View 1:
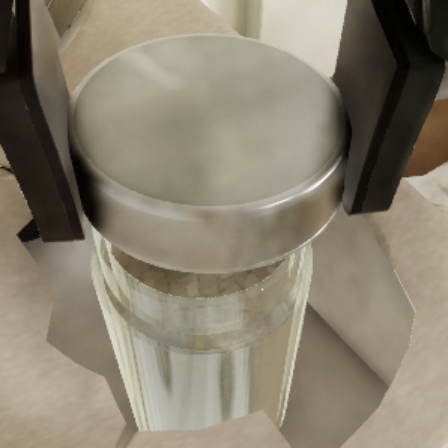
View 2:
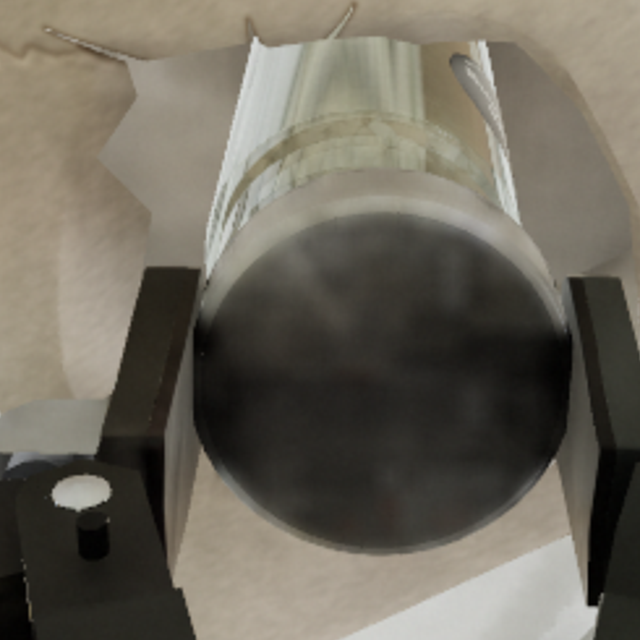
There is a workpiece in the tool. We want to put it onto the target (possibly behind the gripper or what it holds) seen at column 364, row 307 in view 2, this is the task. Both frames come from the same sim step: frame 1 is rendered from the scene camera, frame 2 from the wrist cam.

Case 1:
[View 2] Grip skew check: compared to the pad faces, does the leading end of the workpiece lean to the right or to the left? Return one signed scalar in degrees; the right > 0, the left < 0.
0

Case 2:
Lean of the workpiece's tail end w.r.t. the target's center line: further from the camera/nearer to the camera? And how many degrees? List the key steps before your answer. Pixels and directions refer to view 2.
Leading end at (381, 344)
10 mm back along its center line: (381, 376)
If it were straight, that would be at (380, 386)
The difference has a component of 9.7 px nearer to the camera
At about 7.5 px/mm, that's 9.7 / 7.5 = 1.3 mm
Its tail end leans asin(1.3 / 10) = 7° that way, so its leading end points further from the camera
Answer: Nearer, 7°

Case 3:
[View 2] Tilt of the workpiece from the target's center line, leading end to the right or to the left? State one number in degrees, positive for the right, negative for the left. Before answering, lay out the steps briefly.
Leading end at (381, 344)
10 mm back along its center line: (381, 376)
If it were straight, that would be at (380, 386)
The difference has a component of 0.9 px to the right
At about 8.67 px/mm, that's 0.9 / 8.67 = 0.1 mm
Its tail end leans asin(0.1 / 10) = 1° that way, so its leading end points to the left
Answer: -1
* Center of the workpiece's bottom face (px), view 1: (212, 173)
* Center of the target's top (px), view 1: (202, 213)
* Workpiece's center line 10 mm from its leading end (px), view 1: (211, 126)
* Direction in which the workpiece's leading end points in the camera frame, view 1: [-0.08, 0.61, 0.78]
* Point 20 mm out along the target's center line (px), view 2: (361, 388)
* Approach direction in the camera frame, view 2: [-0.02, -0.43, 0.90]
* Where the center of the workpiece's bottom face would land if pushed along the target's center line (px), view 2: (381, 305)
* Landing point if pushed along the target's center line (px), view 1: (213, 209)
